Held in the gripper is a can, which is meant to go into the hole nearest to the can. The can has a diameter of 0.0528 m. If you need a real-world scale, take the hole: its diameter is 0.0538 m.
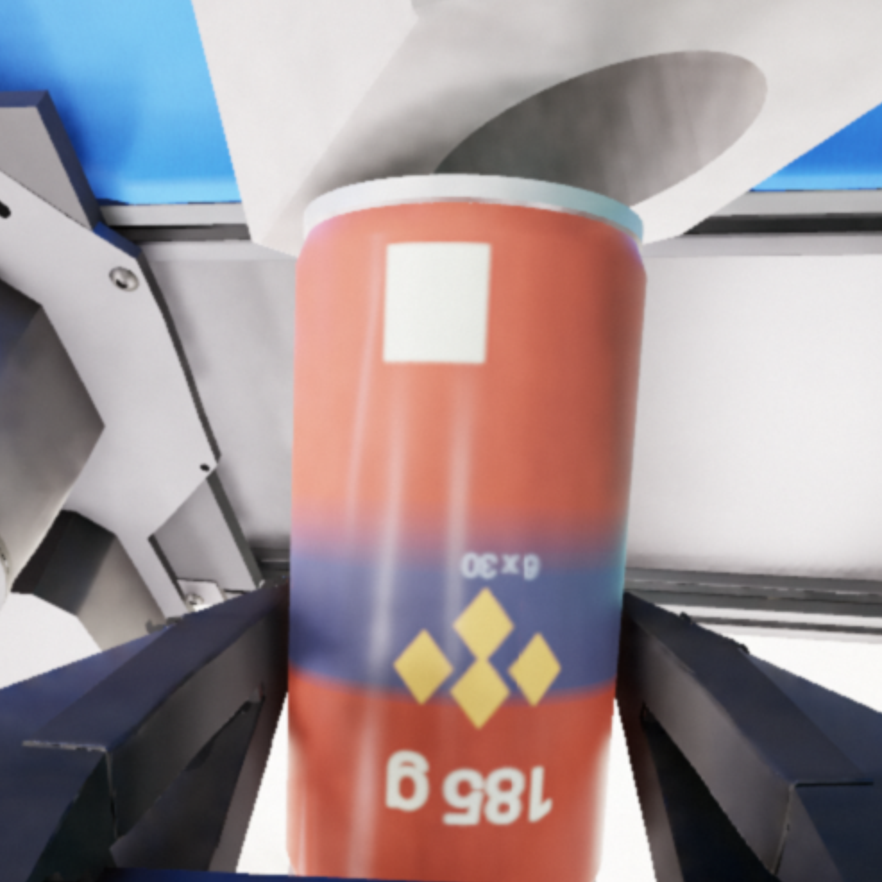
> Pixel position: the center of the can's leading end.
(472, 229)
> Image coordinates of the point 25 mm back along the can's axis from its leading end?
(464, 399)
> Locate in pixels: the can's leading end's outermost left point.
(311, 229)
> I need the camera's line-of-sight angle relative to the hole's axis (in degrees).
68
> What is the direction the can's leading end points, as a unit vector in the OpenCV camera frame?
[0.04, -0.98, -0.17]
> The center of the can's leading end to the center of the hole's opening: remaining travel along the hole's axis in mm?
8 mm
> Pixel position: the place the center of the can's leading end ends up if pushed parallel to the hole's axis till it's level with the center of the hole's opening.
(459, 176)
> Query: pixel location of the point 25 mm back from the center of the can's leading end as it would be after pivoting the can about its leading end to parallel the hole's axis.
(511, 391)
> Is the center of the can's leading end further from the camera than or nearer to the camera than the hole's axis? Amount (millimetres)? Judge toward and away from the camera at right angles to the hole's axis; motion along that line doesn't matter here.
10 mm nearer
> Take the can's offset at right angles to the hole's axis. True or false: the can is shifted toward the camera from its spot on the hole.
True
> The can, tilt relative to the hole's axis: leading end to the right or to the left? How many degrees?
17° right
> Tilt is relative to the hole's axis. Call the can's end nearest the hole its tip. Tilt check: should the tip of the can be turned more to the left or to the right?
left
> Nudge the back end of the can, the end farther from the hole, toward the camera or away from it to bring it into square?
Toward the camera
